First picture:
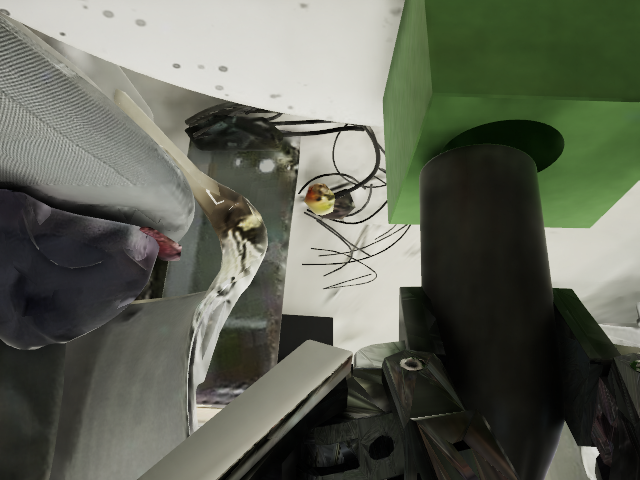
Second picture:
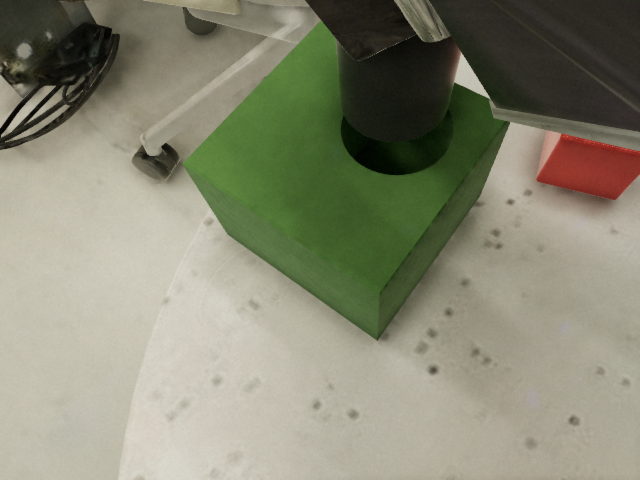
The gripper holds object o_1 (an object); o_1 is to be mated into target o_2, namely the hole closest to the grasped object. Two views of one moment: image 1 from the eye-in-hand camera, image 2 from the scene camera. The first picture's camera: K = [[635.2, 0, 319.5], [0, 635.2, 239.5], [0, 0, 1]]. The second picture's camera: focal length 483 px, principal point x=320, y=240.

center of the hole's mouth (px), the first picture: x=500, y=154
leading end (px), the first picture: x=476, y=172
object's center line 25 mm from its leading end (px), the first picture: x=482, y=256
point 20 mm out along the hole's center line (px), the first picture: x=509, y=220
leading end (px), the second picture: x=393, y=100
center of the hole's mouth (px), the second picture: x=396, y=127
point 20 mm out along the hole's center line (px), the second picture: x=400, y=78
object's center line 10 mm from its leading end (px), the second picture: x=395, y=75
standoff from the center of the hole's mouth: 3.0 mm
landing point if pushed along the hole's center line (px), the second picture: x=393, y=107
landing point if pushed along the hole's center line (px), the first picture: x=475, y=163
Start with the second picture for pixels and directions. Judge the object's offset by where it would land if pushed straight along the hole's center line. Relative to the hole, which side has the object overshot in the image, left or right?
Left
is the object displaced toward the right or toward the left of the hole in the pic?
toward the left
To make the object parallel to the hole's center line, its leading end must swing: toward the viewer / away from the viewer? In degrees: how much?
1.8 degrees away
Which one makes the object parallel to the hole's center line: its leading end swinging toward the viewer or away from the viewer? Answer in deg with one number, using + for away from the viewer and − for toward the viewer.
1.8
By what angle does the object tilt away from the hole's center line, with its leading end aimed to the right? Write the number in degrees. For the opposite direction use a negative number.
-0.6
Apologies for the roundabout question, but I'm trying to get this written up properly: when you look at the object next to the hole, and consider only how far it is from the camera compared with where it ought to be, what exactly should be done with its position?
Move it closer to the camera
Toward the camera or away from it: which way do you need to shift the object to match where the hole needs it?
Toward
